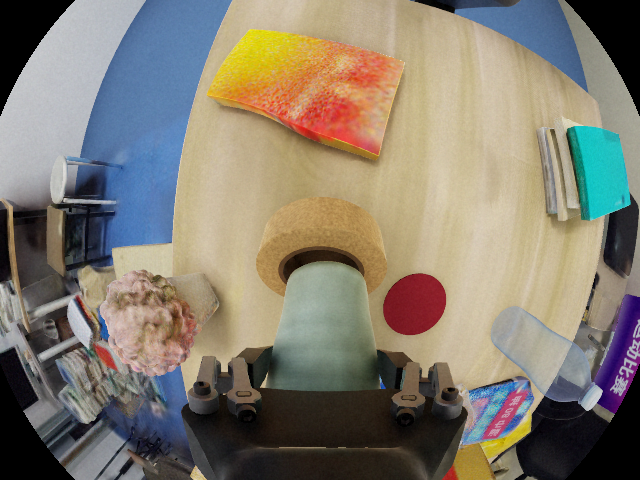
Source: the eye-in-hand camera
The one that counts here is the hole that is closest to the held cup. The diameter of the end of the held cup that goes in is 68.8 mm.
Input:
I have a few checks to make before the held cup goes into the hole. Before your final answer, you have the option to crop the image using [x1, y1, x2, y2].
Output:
[190, 180, 470, 460]
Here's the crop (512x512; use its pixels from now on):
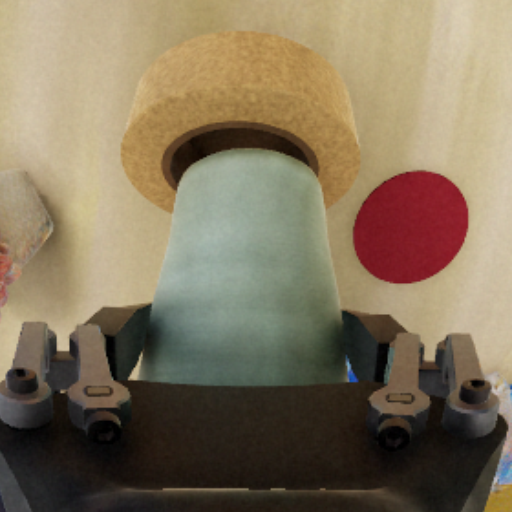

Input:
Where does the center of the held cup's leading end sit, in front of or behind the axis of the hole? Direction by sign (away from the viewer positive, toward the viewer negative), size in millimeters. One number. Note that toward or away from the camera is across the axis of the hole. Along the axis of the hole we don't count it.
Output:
-7

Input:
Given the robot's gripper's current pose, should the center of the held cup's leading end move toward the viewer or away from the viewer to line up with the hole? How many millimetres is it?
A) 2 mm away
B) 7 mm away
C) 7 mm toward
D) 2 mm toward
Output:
B

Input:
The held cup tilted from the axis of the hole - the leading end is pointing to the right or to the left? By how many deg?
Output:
0.1° left

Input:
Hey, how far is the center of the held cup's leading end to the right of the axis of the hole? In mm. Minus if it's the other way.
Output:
5

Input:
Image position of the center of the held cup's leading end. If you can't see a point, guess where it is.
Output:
(249, 186)

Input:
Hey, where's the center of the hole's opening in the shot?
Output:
(239, 173)

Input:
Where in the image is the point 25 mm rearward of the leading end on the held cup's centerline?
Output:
(248, 234)

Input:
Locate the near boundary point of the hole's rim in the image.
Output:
(240, 127)

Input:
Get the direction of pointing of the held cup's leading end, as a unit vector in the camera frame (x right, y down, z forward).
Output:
[0.04, -0.73, 0.69]

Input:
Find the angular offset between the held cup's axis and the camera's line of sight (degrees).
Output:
56.9

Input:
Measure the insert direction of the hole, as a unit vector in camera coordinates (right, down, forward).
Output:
[0.04, -0.72, 0.69]

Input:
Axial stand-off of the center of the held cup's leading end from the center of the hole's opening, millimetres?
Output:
13 mm

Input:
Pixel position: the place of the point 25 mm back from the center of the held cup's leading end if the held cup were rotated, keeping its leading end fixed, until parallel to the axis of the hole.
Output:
(248, 233)

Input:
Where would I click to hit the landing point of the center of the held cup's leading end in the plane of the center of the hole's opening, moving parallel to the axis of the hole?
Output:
(250, 165)

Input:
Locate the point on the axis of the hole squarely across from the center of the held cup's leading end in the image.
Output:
(238, 194)
